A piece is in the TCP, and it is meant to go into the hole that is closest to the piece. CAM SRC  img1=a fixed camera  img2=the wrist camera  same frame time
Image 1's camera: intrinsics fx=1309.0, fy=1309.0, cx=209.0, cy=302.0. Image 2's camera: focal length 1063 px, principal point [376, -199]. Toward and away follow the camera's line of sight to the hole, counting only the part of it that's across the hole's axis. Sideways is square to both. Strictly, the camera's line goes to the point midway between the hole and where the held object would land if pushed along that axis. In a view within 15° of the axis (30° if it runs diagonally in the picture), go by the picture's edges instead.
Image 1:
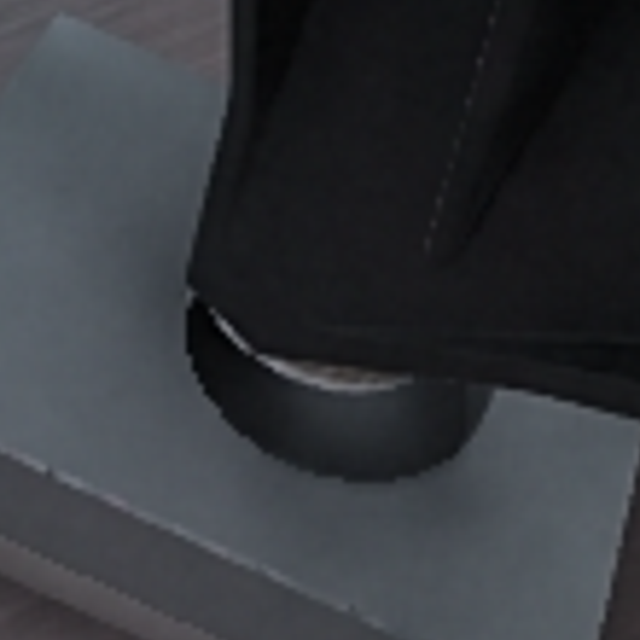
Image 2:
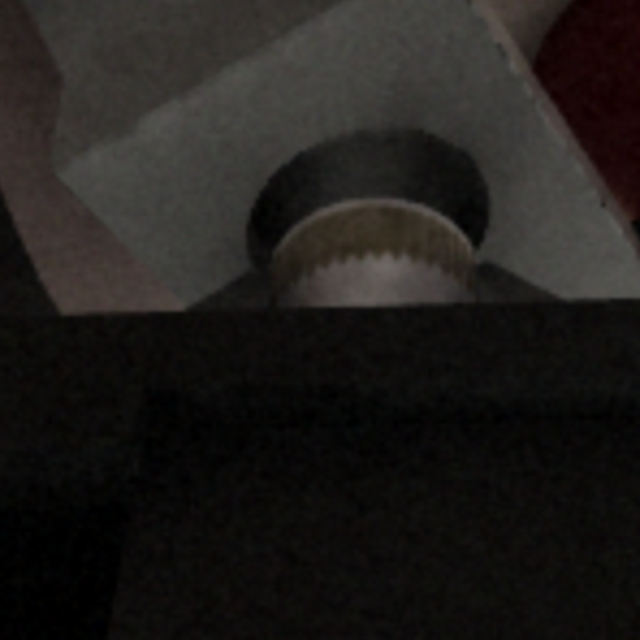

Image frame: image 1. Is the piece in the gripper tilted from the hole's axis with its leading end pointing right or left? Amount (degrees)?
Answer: 5° left

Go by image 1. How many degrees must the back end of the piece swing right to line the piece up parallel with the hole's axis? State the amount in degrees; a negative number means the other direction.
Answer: -5

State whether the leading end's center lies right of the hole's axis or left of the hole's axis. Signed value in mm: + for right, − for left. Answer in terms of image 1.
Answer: -5

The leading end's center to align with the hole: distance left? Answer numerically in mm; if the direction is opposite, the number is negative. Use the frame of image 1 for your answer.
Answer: -5

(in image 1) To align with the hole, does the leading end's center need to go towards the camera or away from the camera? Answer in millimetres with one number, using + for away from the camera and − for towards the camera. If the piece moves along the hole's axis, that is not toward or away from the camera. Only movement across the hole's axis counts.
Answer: -3

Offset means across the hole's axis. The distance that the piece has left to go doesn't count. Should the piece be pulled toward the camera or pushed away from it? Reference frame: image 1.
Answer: pulled

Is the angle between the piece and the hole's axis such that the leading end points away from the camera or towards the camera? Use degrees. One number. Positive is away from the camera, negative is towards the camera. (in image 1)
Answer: -6

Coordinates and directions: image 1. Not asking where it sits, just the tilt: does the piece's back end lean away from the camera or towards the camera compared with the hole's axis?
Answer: away
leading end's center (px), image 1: [321, 279]
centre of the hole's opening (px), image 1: [342, 337]
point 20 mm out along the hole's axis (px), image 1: [397, 230]
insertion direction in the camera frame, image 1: [-0.19, 0.56, 0.81]
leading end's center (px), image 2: [373, 277]
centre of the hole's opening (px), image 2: [370, 226]
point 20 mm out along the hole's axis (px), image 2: [396, 344]
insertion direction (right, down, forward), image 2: [-0.17, -0.40, 0.90]
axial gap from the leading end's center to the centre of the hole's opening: 4 mm
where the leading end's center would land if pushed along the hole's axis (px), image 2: [368, 255]
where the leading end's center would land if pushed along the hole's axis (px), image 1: [311, 300]
